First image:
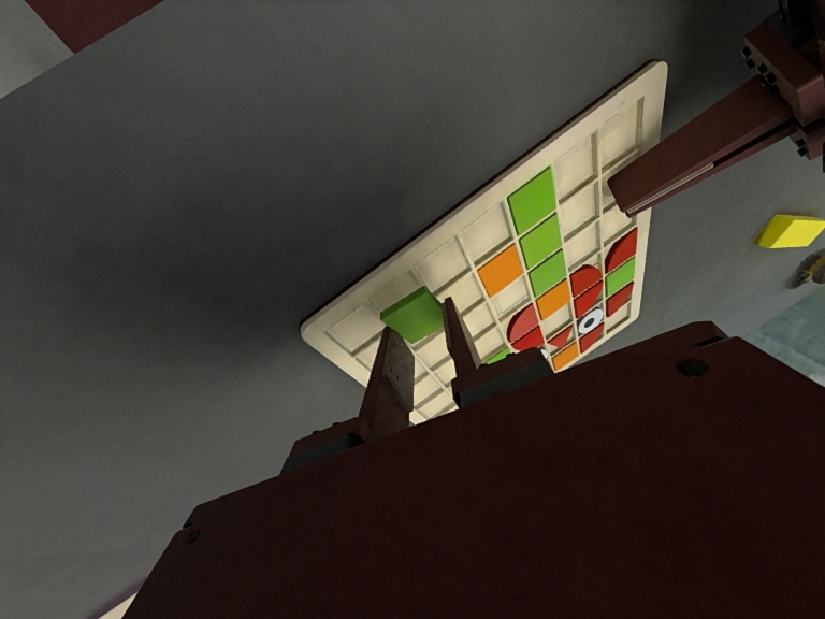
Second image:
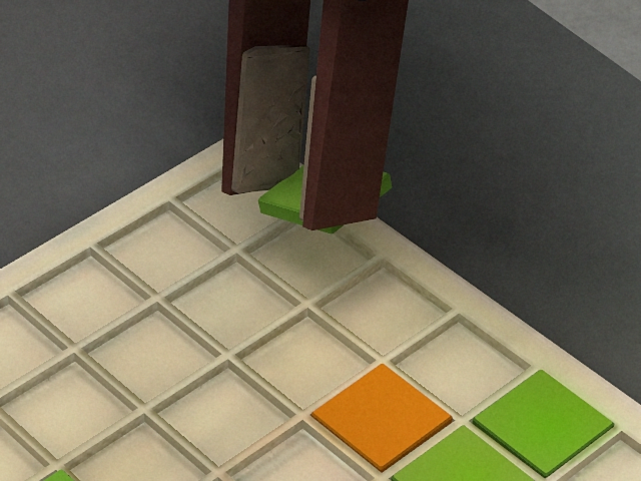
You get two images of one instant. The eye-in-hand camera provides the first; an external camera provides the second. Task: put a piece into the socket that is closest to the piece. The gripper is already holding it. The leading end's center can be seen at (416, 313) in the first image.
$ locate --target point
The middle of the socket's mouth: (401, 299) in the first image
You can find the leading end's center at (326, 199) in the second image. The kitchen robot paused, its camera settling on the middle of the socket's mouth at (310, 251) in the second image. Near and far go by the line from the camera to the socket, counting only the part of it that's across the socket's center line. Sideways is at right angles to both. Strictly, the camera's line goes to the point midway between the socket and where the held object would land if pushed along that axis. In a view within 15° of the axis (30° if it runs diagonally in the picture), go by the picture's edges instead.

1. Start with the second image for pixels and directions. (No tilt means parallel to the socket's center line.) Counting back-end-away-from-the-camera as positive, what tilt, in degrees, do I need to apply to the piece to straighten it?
-12 degrees

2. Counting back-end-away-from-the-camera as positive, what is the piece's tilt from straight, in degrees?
12 degrees
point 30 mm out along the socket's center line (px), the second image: (310, 171)
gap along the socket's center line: 19 mm
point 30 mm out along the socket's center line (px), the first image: (424, 334)

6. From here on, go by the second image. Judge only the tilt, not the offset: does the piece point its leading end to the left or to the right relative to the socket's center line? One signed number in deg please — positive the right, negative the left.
10

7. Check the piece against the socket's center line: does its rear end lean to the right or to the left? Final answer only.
left
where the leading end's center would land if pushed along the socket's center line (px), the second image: (325, 250)

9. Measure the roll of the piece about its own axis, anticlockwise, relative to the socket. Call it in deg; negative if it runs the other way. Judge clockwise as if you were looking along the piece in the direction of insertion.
9

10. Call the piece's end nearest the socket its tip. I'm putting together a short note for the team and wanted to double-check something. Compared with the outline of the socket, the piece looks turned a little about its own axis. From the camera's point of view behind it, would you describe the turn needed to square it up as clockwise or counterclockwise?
Clockwise
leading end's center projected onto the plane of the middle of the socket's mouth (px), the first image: (402, 293)
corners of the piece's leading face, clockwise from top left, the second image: (259, 212), (320, 167), (392, 187), (332, 234)
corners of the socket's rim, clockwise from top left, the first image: (368, 299), (410, 268), (431, 300), (393, 327)
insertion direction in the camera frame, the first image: [-0.39, -0.57, 0.73]
